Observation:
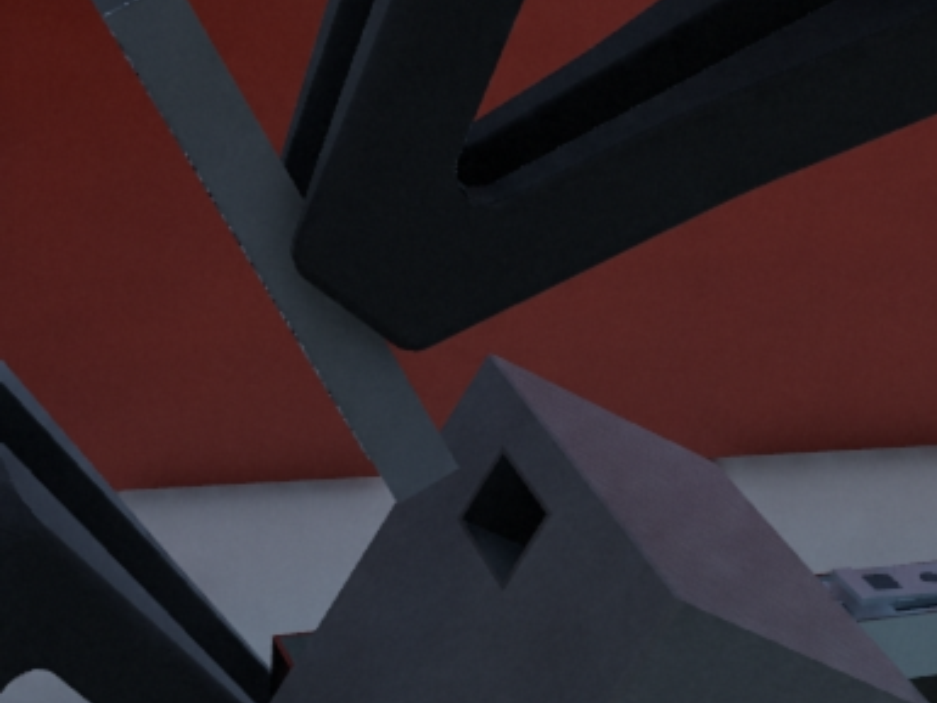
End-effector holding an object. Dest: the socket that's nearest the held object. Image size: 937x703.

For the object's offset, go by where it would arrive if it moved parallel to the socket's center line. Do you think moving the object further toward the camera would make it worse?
Yes
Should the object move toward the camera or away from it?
away
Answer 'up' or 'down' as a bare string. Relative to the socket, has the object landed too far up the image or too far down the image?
up
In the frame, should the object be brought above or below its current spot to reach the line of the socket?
Below
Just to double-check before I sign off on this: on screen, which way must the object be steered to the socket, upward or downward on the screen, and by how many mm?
Downward, 1 mm
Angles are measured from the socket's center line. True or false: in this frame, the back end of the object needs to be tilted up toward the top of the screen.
False
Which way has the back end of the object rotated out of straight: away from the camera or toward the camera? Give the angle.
Toward the camera, 4°
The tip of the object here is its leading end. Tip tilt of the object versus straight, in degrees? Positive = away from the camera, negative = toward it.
+4°
